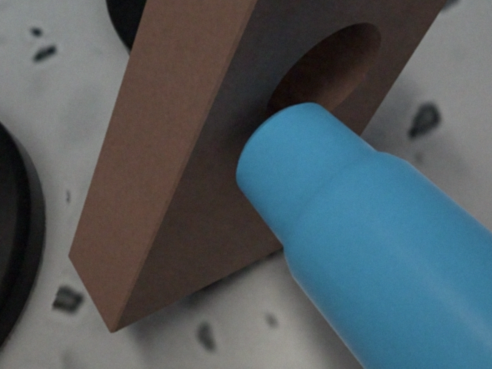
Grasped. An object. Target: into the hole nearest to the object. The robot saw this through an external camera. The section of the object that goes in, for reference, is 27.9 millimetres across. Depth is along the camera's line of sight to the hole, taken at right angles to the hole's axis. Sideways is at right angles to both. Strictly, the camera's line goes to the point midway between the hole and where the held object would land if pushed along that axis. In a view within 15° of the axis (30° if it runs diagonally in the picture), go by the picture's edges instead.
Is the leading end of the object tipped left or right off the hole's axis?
Left
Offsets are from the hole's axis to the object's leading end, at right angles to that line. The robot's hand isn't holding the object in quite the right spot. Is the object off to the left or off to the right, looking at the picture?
It's off to the left.
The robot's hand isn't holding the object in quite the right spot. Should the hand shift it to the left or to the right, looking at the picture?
It should shift it to the right.
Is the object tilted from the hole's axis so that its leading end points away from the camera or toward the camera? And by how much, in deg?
8° away
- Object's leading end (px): (278, 144)
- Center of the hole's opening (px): (324, 80)
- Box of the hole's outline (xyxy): [264, 23, 380, 134]
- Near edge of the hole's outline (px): (305, 53)
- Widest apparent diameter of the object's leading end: 115 px
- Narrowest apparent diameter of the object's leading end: 57 px
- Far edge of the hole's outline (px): (340, 103)
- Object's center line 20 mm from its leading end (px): (346, 214)
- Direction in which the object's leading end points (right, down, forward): [-0.58, -0.54, 0.61]
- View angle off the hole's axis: 66°
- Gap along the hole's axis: 0.60 cm
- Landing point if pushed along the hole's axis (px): (260, 123)
